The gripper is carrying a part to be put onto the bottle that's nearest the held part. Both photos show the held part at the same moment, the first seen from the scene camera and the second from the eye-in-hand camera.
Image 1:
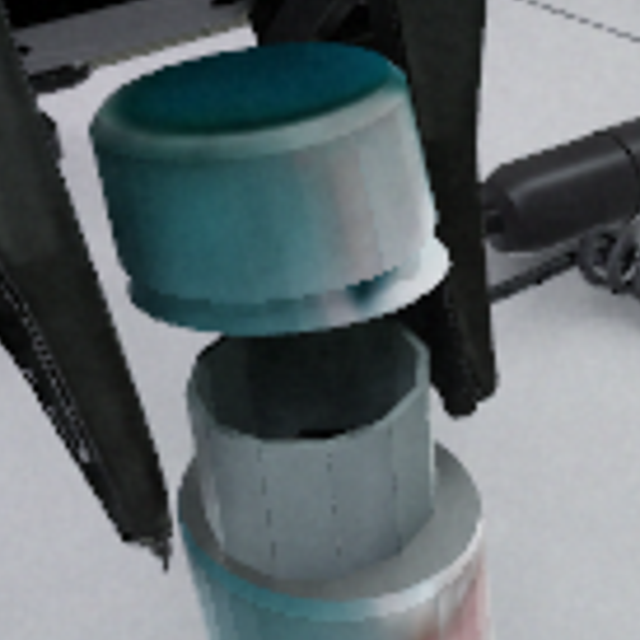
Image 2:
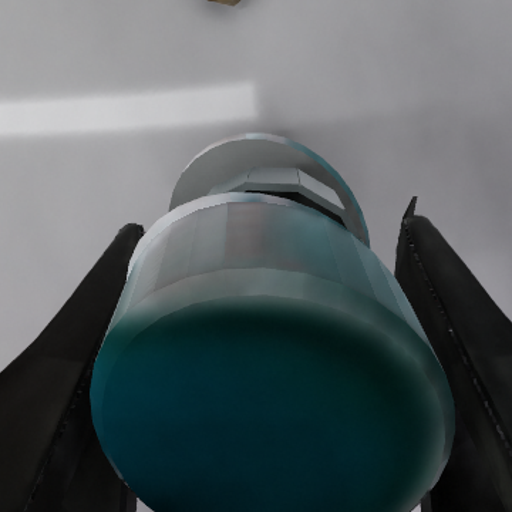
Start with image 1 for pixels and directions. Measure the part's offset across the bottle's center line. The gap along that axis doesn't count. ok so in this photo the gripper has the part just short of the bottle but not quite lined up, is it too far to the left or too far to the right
too far to the left
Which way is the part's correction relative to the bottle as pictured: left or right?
Right
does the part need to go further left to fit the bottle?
no
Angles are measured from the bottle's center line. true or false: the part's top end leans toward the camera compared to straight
false
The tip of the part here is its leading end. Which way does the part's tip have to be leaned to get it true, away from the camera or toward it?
Away
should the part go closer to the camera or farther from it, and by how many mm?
closer to the camera, 4.5 mm
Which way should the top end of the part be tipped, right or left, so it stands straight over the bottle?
It should be tipped right.
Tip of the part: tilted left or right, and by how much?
Right by 2.5°
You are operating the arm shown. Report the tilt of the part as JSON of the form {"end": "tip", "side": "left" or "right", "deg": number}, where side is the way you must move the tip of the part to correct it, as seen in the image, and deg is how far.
{"end": "tip", "side": "left", "deg": 2.5}
